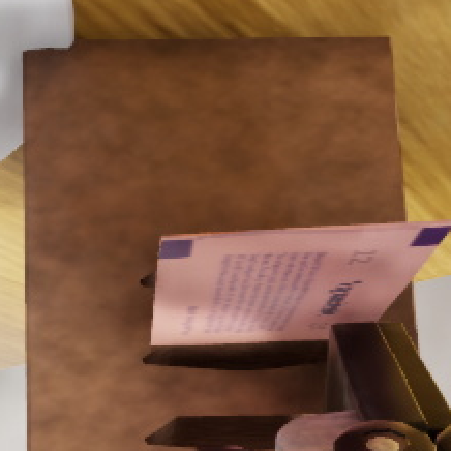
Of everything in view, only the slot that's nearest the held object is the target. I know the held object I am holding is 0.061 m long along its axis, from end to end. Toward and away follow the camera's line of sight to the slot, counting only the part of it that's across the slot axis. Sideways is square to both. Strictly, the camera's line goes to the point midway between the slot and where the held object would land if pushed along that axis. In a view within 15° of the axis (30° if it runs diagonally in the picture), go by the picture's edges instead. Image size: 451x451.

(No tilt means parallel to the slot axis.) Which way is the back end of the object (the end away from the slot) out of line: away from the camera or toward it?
Toward it

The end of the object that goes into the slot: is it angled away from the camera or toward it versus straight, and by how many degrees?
Away from the camera, 5°

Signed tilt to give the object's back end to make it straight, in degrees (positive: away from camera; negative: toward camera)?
+5°
